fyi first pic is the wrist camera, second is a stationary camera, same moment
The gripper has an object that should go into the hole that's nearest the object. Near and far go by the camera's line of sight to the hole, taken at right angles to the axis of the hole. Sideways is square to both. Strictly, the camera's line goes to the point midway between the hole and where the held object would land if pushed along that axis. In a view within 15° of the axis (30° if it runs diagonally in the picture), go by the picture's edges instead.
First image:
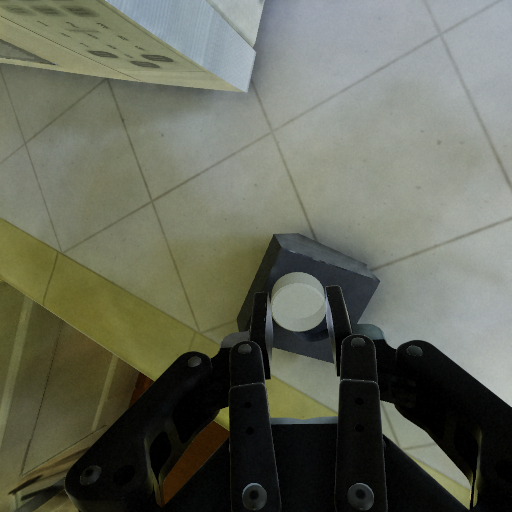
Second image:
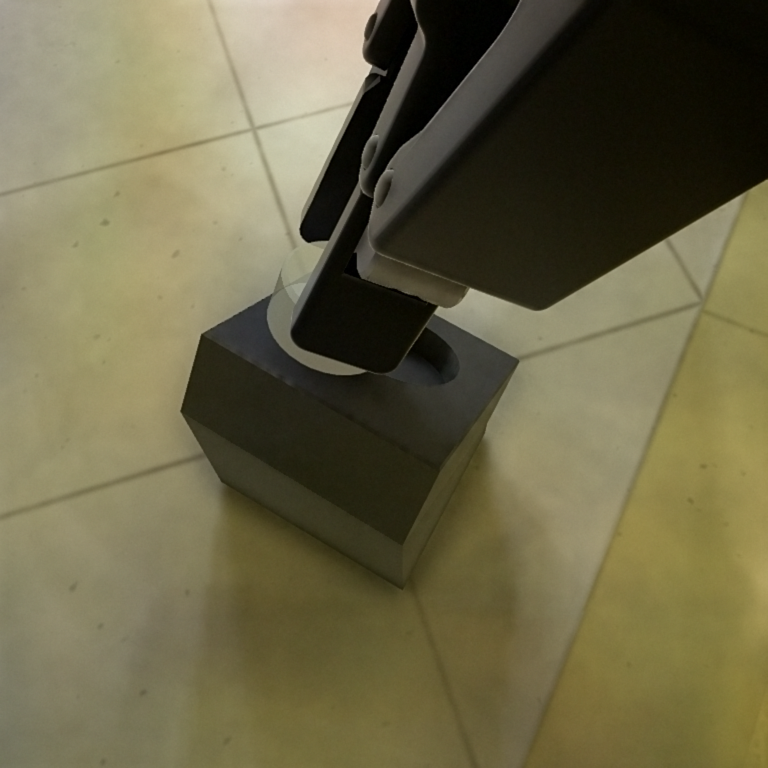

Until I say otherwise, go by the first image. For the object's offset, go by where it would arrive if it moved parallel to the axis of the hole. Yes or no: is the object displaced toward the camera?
Yes
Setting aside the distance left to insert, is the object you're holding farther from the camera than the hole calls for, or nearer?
Nearer
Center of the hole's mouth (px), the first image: (316, 318)
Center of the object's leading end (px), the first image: (297, 295)
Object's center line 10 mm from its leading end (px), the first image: (298, 305)
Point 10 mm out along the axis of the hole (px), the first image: (322, 328)
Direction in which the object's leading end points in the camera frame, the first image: [0.09, -0.39, 0.92]
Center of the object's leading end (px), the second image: (328, 326)
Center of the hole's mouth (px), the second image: (400, 345)
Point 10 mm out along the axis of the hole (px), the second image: (415, 310)
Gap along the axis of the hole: 6.1 mm
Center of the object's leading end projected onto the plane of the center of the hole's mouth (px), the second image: (320, 349)
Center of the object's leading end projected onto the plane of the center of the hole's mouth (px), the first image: (295, 290)
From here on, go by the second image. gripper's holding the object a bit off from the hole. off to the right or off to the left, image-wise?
to the left
